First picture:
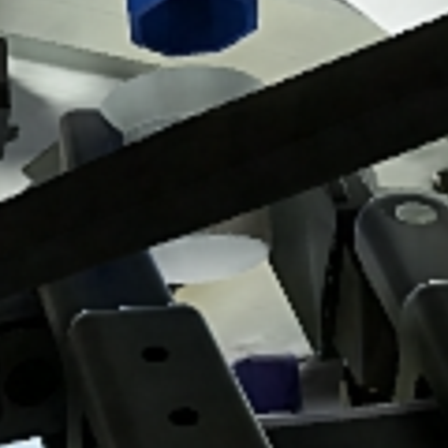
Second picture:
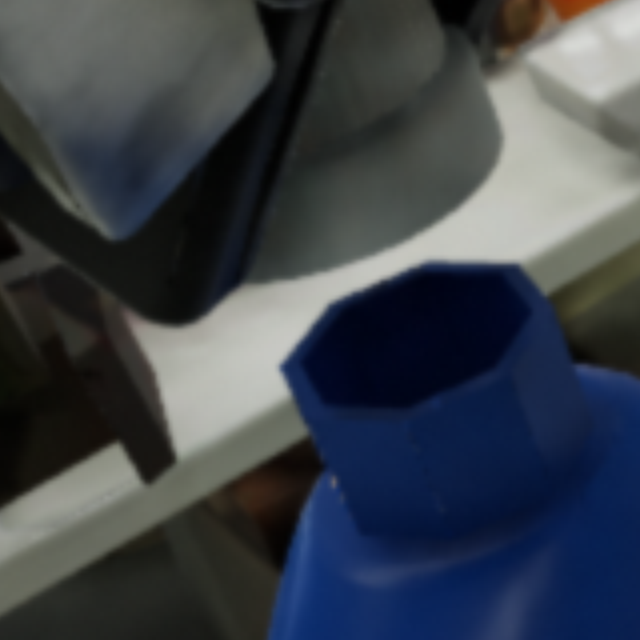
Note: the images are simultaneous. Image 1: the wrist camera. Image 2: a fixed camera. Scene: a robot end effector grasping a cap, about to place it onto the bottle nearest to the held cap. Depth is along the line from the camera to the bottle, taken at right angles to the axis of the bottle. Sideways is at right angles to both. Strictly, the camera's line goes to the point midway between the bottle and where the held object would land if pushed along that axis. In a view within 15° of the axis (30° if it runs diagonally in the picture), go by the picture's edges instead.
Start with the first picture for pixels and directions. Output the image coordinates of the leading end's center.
(185, 106)
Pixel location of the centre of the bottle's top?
(194, 23)
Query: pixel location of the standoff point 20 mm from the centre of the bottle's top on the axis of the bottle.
(211, 148)
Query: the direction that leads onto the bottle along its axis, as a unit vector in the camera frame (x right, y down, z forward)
[-0.02, -0.87, 0.50]
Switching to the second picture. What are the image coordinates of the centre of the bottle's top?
(415, 336)
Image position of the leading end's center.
(329, 188)
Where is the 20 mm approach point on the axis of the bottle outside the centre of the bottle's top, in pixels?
(319, 94)
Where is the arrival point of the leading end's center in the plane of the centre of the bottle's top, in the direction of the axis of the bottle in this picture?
(380, 313)
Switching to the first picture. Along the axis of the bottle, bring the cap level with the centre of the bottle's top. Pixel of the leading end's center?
(176, 40)
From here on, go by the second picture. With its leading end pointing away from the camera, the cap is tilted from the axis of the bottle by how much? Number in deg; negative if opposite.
0
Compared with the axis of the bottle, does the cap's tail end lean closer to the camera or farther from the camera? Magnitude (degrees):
0 degrees
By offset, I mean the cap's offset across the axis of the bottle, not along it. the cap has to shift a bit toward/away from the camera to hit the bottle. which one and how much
toward, 5 mm
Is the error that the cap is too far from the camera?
Yes
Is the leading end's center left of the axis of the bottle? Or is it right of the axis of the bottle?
left
